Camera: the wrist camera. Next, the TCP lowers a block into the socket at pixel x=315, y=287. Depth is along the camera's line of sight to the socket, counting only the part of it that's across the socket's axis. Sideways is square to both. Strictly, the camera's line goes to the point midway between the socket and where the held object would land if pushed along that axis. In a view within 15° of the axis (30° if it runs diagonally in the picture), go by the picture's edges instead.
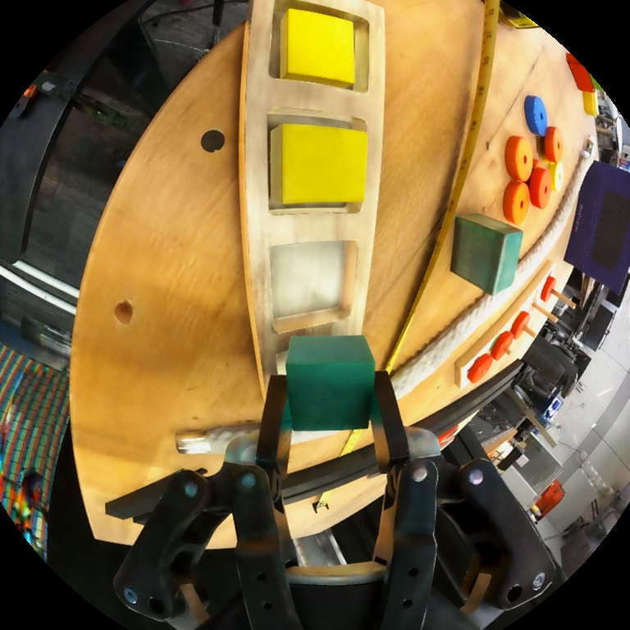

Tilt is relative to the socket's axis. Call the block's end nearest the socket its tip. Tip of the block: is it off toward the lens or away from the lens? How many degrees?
Away from the lens, 23°

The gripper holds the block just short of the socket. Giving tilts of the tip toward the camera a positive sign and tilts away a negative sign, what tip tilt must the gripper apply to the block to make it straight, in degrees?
+23°

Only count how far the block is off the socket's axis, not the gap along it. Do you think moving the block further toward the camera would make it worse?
No

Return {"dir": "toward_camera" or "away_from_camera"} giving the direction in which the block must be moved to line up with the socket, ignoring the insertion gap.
{"dir": "toward_camera"}

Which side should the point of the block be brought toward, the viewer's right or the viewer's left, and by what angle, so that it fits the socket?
The viewer's left, 12°

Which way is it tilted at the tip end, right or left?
right

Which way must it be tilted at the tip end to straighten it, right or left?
left
